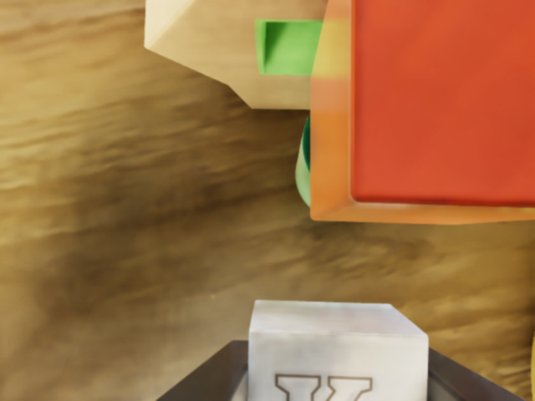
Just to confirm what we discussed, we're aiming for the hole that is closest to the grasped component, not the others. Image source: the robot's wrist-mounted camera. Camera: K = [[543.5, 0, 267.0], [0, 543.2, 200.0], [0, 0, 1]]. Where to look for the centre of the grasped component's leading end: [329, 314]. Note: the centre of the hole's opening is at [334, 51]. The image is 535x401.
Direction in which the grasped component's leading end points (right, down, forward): [0.03, -1.00, 0.02]

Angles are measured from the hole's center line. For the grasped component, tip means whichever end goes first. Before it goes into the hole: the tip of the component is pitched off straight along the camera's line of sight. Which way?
Toward the lens

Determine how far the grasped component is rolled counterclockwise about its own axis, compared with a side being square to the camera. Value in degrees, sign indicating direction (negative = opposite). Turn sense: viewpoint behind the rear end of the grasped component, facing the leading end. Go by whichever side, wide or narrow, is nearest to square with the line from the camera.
-6
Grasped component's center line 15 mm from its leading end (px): [327, 392]
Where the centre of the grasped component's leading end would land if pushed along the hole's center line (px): [332, 36]

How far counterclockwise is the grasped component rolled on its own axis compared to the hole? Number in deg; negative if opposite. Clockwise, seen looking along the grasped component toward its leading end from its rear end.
0

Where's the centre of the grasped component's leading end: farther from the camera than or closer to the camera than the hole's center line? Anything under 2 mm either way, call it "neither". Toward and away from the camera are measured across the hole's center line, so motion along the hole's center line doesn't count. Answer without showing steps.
Closer

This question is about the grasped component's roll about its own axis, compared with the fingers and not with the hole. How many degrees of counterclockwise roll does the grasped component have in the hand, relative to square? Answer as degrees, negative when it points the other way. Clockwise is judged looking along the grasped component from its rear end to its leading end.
0
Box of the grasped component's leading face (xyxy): [247, 298, 429, 335]
